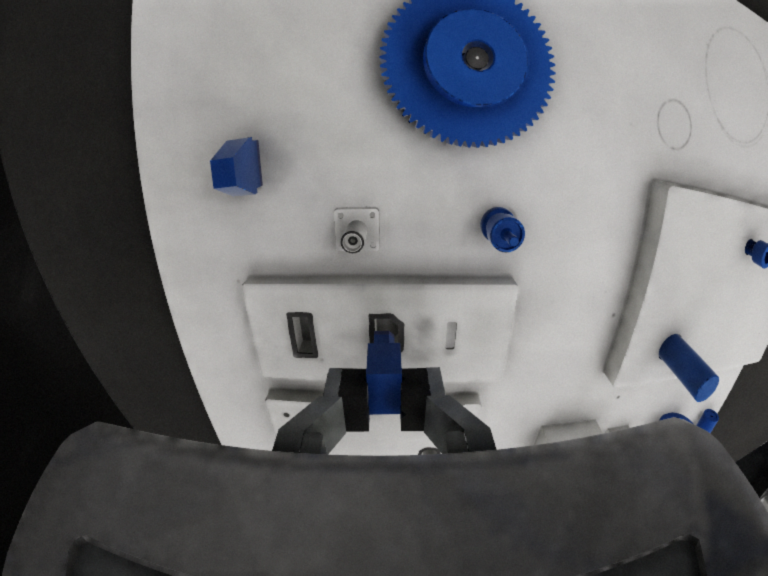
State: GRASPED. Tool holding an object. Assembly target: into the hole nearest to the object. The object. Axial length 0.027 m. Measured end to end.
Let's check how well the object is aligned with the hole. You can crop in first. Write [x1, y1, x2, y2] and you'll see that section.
[310, 280, 450, 420]
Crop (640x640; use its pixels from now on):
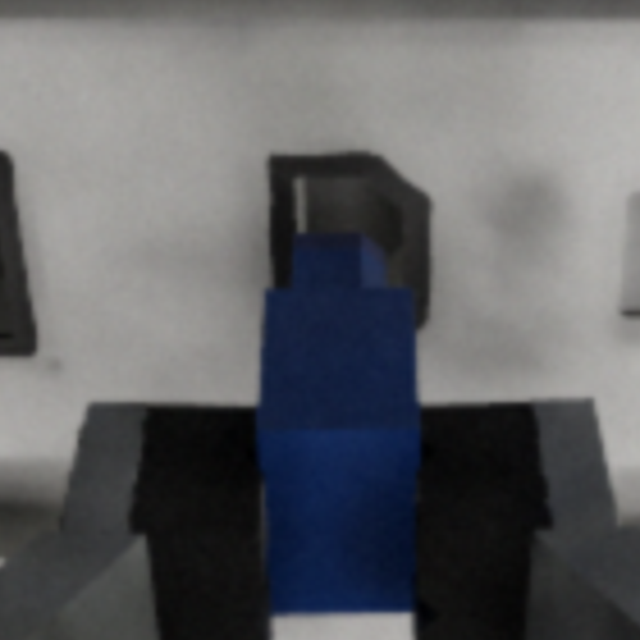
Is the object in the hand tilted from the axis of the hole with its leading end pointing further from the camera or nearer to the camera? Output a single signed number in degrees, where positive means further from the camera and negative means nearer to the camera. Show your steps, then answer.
If it were straight, the object would be seen about 35° from end-on
It's seen about 39° from end-on
Its rear end leans 39 - 35 = 4° further from the camera, so its leading end points nearer to the camera
Answer: -4
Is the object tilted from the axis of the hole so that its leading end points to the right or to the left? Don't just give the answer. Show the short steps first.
Leading end at (341, 307)
20 mm back along its center line: (341, 464)
If it were straight, that would be at (331, 450)
The difference has a component of 11.3 px to the right
At about 12.53 px/mm, that's 11.3 / 12.53 = 0.9 mm
Its rear end leans asin(0.9 / 20) = 3° that way, so its leading end points to the left
Answer: Left
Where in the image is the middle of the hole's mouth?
(349, 262)
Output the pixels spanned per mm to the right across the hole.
10.7
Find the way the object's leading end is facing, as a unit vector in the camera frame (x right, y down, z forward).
[0.00, -0.50, 0.87]
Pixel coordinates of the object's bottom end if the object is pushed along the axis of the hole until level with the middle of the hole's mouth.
(344, 263)
